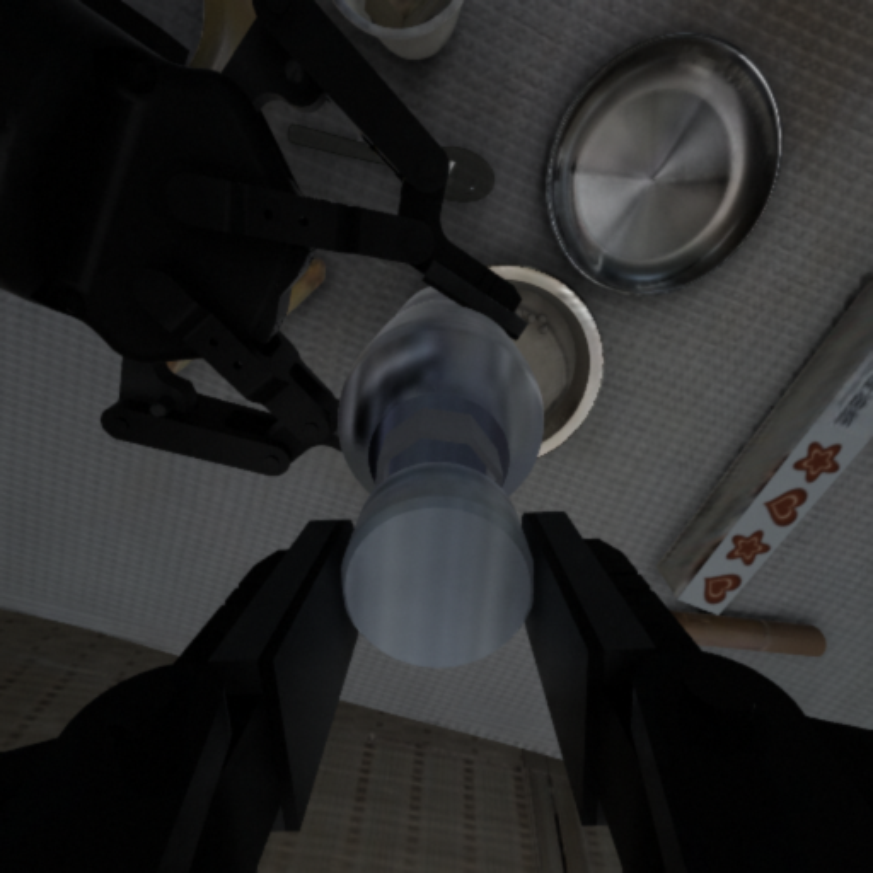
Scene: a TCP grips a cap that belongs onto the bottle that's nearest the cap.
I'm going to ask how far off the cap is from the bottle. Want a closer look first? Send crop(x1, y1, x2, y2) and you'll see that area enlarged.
crop(260, 390, 580, 710)
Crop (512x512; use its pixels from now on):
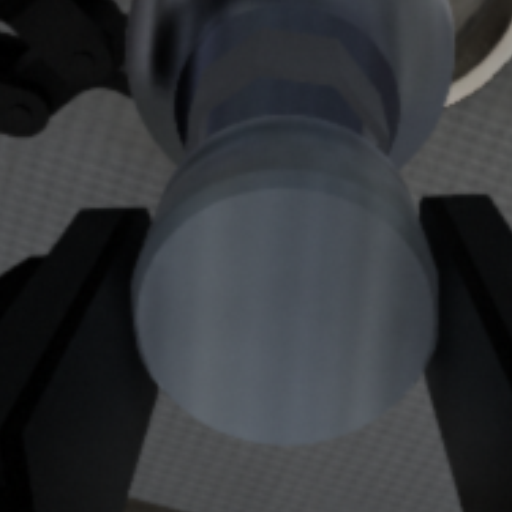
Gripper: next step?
Tilt the cap's tail end 6 degrees to the far side, pivoting on its leading end. Shift the cap 7.7 mm to the near side. Then guide it straight on.
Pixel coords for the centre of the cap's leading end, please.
(286, 238)
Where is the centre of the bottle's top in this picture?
(283, 161)
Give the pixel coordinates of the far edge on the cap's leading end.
(280, 350)
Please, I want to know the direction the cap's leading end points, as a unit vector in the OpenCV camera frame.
[0.01, -0.29, 0.96]
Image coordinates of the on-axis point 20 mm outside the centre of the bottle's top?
(277, 264)
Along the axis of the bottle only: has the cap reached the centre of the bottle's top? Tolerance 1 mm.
no
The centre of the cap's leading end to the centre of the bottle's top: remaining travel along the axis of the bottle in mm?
4.8 mm
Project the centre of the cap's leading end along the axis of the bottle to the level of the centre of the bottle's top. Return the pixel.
(287, 216)
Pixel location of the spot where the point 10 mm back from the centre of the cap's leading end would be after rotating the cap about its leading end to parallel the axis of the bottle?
(283, 293)
